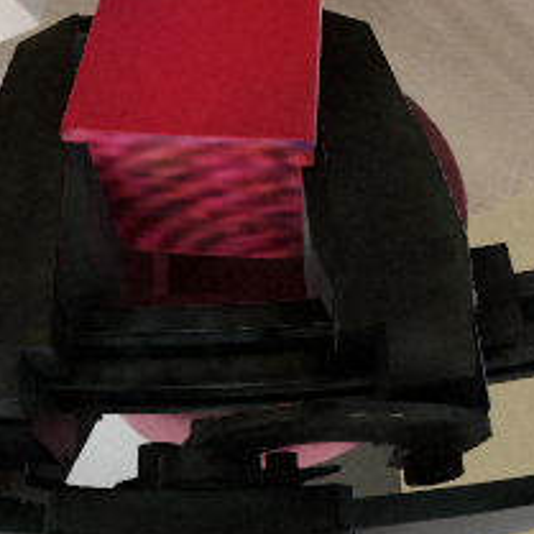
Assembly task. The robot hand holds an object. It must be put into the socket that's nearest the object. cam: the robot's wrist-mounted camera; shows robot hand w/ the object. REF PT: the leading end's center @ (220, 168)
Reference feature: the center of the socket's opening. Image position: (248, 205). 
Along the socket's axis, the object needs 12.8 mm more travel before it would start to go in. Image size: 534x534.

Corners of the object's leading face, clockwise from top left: (141, 86), (323, 91), (314, 261), (104, 248)
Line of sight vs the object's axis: 34°
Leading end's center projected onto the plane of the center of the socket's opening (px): (226, 211)
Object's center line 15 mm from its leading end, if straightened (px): (211, 107)

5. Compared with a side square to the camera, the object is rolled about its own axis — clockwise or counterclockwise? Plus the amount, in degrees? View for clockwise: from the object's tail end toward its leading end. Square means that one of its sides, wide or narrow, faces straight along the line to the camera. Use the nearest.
14° clockwise

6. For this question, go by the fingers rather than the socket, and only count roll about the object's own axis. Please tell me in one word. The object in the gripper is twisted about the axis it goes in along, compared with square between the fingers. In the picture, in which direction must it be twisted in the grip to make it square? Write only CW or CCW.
CCW

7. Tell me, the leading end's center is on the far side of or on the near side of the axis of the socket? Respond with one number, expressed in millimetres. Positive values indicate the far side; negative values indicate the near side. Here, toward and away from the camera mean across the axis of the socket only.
-1

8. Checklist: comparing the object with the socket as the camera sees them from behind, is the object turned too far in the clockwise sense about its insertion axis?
Yes

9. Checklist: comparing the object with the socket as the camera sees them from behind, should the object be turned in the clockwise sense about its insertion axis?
No
